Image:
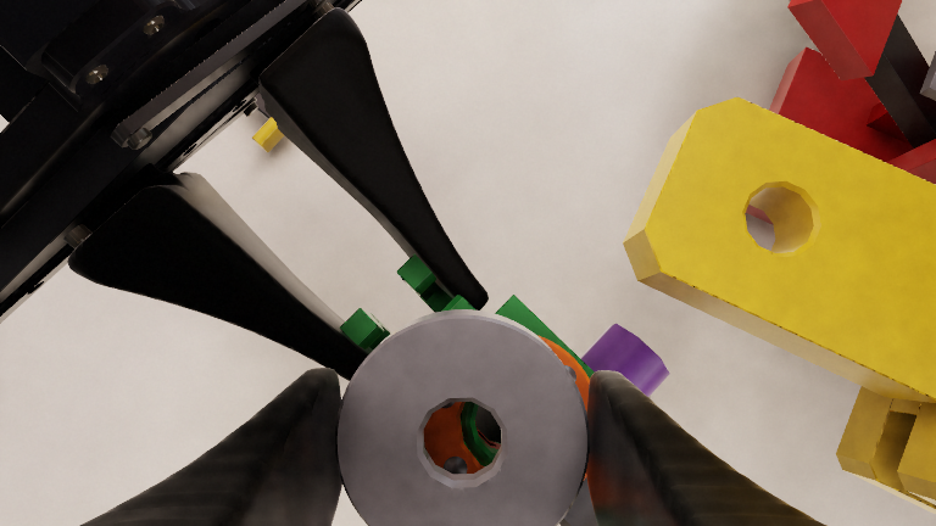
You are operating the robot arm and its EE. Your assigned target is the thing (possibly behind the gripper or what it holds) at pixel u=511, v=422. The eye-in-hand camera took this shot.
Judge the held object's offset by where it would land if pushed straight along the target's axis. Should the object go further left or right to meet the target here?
right

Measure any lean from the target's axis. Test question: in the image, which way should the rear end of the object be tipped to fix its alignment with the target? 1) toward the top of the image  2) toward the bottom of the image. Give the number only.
1

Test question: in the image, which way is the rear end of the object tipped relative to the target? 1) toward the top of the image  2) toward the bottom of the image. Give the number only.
2

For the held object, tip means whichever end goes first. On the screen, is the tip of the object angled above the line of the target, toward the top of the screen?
Yes
